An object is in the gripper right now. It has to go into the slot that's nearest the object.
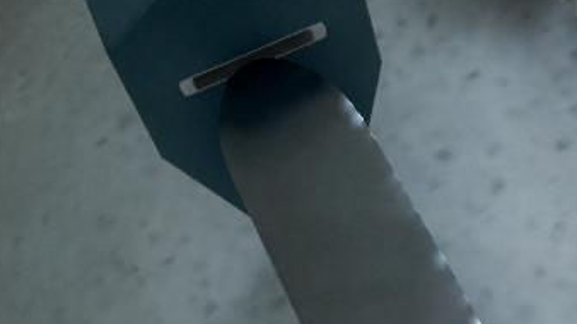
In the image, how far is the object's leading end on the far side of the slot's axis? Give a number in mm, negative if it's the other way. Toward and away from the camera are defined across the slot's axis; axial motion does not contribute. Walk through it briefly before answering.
Leading end at (254, 62), slot at (253, 59)
Gap along the axis ≈ 1.0 mm
Pushed straight in, it lands at (252, 58)
Its miss has a component of 1.0 px closer to the camera
Scale that way ≈ 4.7 px/mm
Offset = 1.0 / 4.7 = 0.2 mm
Answer: -0.2

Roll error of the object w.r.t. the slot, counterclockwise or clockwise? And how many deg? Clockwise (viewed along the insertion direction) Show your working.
Across its leading end, its midline runs from (230, 70) to (277, 54)
Matched to the slot, that would run from (231, 72) to (276, 52)
So it's rolled about 7° clockwise
Answer: 7° clockwise

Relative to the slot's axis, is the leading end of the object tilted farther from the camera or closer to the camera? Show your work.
If it were straight, the object would be seen about 39° from end-on
It's seen about 43° from end-on
Its rear end leans 43 - 39 = 4° farther from the camera, so its leading end points closer to the camera
Answer: closer

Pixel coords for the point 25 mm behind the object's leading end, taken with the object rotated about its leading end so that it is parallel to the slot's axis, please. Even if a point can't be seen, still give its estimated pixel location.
(302, 153)
